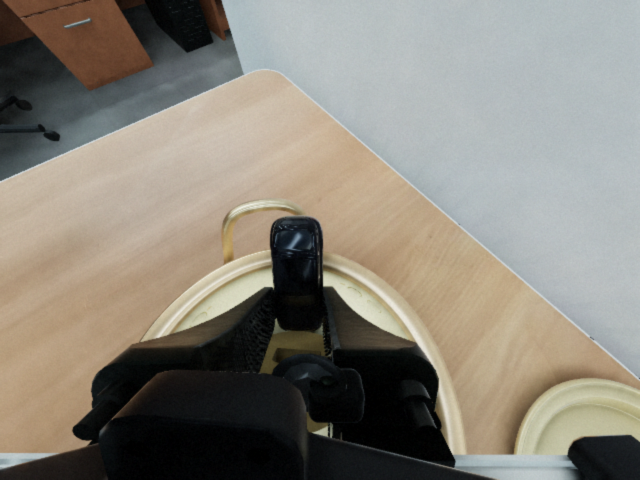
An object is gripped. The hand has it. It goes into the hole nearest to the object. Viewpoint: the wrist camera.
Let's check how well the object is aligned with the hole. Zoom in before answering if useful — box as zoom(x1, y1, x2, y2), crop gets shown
zoom(220, 180, 430, 390)
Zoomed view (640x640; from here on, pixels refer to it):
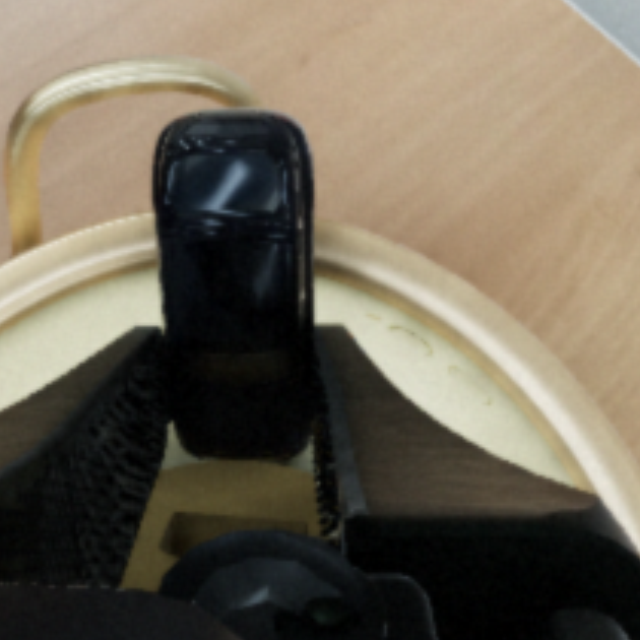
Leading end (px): [247, 453]
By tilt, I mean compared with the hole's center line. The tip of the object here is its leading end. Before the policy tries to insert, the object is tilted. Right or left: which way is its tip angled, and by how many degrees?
Right, 5.9 degrees
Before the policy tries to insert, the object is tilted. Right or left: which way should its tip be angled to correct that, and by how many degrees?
Left, 5.9 degrees
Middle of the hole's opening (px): [236, 538]
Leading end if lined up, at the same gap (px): [243, 452]
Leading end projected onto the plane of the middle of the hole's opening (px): [240, 539]
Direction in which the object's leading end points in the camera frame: [0.01, 0.97, 0.25]
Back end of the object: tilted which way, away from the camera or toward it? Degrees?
Toward the camera, 11.2°
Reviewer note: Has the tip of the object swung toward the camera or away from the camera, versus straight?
The tip has swung 11.2° away from the camera.
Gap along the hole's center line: 18 mm
